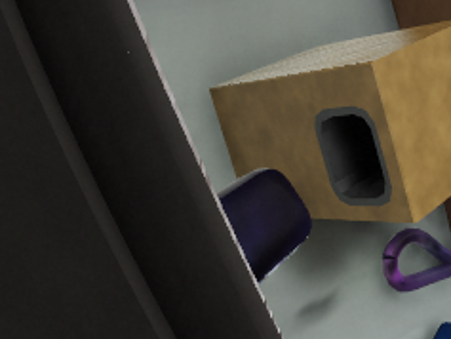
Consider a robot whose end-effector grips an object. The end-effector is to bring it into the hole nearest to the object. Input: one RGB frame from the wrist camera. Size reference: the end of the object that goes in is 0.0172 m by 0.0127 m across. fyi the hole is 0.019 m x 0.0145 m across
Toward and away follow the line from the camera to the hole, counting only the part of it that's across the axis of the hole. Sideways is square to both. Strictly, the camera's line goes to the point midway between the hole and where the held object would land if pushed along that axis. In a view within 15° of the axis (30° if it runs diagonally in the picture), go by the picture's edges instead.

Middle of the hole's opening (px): (352, 157)
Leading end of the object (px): (283, 199)
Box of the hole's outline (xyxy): [320, 114, 385, 198]
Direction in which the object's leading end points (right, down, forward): [0.57, -0.36, 0.74]
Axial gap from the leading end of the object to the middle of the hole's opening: 21.7 mm
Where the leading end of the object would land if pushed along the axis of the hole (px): (353, 158)

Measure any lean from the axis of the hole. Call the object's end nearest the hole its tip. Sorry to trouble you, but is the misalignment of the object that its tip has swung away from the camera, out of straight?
Yes

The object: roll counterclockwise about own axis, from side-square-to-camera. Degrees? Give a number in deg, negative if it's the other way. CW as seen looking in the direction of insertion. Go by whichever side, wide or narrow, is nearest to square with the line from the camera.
-9.5

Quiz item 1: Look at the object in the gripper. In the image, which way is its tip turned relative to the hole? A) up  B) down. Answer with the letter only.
A

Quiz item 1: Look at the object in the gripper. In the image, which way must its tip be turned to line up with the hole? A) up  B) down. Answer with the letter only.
B

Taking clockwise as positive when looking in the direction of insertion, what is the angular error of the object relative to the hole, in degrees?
-17.7°
